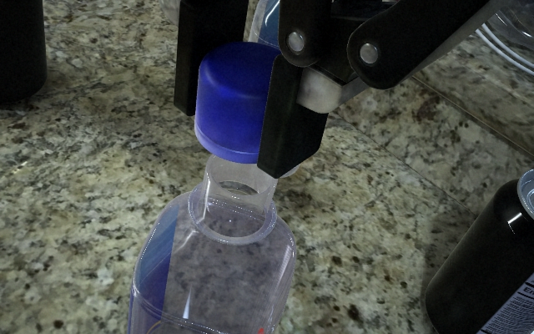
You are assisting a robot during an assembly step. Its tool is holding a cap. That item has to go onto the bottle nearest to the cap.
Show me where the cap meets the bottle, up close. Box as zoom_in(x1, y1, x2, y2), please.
zoom_in(90, 0, 380, 290)
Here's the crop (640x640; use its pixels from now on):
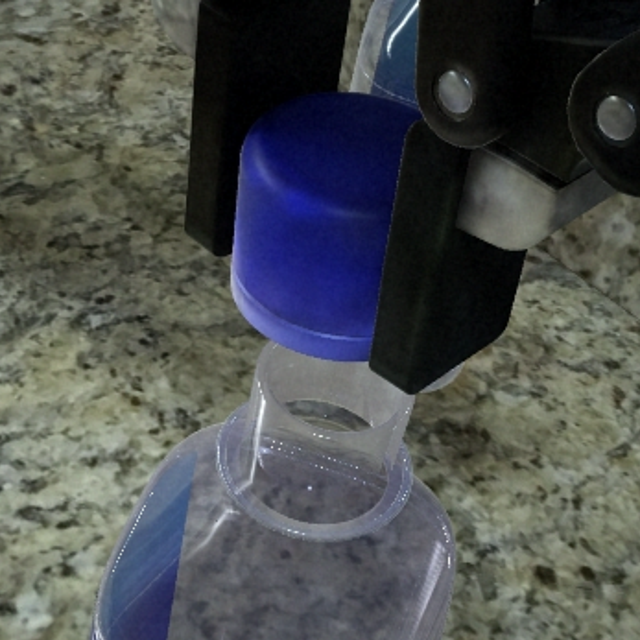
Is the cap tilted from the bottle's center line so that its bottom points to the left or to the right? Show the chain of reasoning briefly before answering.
Bottom at (341, 288)
20 mm back along its center line: (358, 167)
If it were straight, that would be at (370, 172)
The difference has a component of 13.3 px to the left
At about 7.85 px/mm, that's 13.3 / 7.85 = 1.7 mm
Its tail end leans asin(1.7 / 20) = 5° that way, so its bottom points to the right
Answer: Right
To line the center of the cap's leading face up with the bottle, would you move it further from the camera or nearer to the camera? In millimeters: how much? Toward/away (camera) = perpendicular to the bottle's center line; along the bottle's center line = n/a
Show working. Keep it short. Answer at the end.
Bottom at (341, 288), bottle at (336, 379)
Gap along the axis ≈ 23.6 mm
Pushed straight on, it lands at (313, 403)
Its miss has a component of 29.2 px nearer to the camera
Scale that way ≈ 4.64 px/mm
Offset = 29.2 / 4.64 = 6.3 mm
Answer: Further, 6.3 mm
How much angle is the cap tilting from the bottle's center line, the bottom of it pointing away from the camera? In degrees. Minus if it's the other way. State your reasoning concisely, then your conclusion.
If it were straight, the cap would be seen about 50° from end-on
It's seen about 51° from end-on
Its tail end leans 51 - 50 = 1° further from the camera, so its bottom points nearer to the camera
Answer: -1
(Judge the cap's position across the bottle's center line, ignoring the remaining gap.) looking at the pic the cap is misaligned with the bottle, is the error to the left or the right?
to the left
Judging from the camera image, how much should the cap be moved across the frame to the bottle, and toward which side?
2.6 mm toward the right
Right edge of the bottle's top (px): (415, 399)
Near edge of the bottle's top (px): (321, 438)
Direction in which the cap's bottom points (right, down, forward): [-0.13, 0.73, 0.67]
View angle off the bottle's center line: 45 deg
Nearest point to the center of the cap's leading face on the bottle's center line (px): (366, 265)
